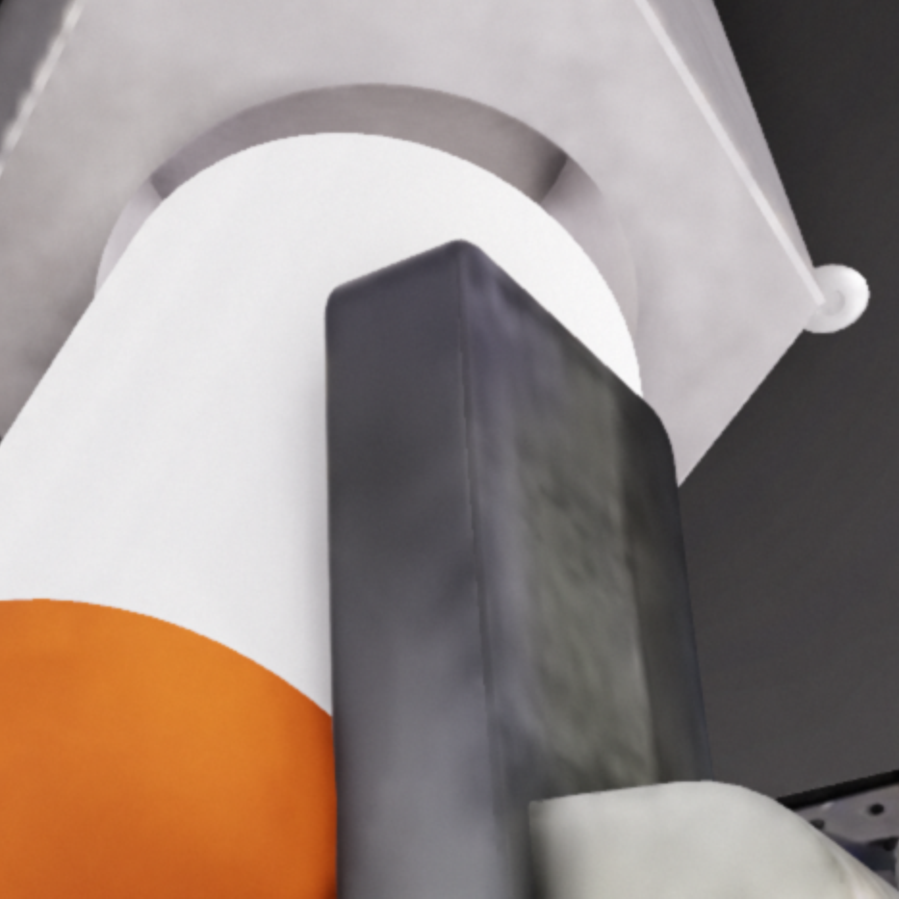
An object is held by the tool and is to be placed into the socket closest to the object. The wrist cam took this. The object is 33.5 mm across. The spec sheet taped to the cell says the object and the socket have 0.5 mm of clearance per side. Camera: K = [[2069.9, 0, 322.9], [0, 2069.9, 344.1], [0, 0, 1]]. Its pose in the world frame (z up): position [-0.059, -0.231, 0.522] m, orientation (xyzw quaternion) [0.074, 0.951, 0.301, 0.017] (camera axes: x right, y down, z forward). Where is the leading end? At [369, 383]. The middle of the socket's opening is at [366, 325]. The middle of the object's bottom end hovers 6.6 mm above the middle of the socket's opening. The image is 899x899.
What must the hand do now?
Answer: Tilt the object's rear end 15.6° right and 7.4° farther from the camera, pivoting on its leading end. Then push it straight in.
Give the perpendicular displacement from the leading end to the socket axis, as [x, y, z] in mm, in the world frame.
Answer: [0.1, 0.2, 0.0]
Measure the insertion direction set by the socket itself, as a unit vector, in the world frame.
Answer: [0.00, 0.00, -1.00]
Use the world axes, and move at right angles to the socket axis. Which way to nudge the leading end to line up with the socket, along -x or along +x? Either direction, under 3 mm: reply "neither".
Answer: neither
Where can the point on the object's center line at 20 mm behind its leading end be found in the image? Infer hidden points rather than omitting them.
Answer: [277, 564]
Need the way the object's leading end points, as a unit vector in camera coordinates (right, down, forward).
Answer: [0.26, -0.46, 0.85]
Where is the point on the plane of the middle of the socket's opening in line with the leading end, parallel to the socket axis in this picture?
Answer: [366, 322]
